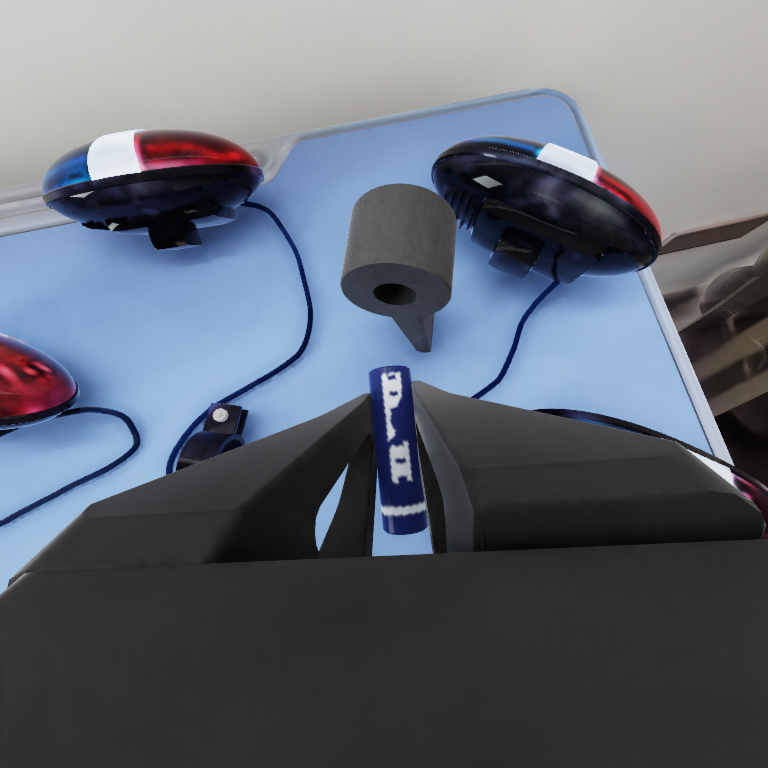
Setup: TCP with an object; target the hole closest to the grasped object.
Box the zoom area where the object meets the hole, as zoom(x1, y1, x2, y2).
zoom(160, 220, 510, 570)
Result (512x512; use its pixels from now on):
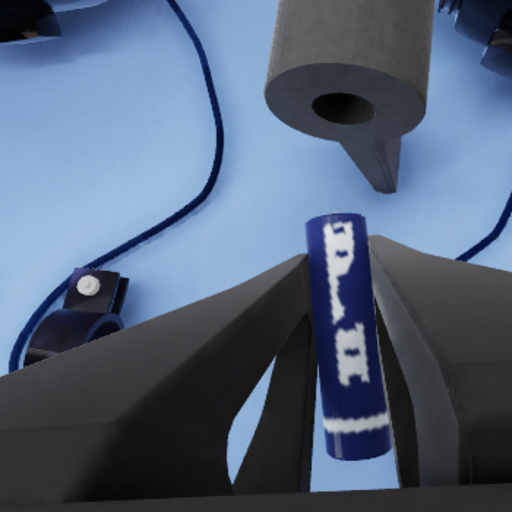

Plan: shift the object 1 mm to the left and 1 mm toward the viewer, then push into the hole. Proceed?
No. Swing the object's tail end 13° to the left, pivoting on its leading end. Then make that move, and slide it straight in.

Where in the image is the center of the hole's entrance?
(343, 109)

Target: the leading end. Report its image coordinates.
(334, 215)

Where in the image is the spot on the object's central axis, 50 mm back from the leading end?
(359, 449)

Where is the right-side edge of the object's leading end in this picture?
(365, 212)

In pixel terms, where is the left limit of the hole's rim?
(311, 105)

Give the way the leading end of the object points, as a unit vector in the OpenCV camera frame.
[-0.10, -0.98, 0.16]

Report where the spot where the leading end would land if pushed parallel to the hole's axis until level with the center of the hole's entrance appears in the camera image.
(346, 111)

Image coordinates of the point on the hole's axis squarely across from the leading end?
(331, 214)

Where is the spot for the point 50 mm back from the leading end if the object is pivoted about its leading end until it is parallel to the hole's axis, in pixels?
(305, 452)

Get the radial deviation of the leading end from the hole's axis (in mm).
1 mm
